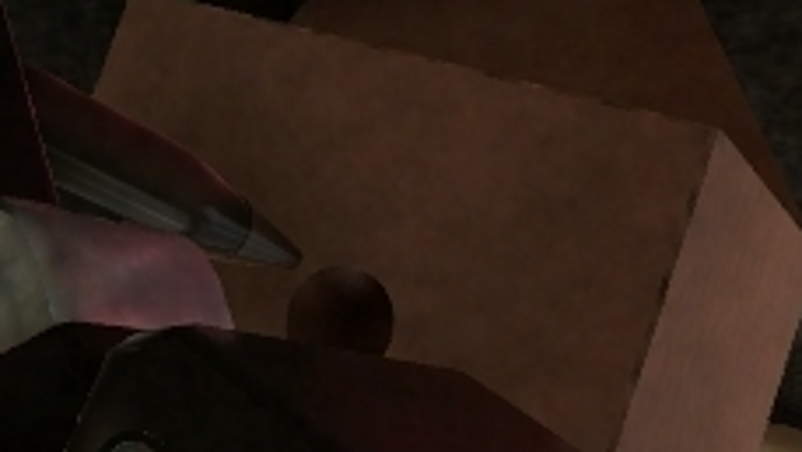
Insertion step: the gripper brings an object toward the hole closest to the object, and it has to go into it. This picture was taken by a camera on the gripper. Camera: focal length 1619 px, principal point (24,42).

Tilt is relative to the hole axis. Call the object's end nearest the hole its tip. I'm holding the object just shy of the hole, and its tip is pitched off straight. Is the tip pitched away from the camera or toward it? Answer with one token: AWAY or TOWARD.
TOWARD

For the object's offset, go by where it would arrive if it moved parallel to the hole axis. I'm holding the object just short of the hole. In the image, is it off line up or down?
up
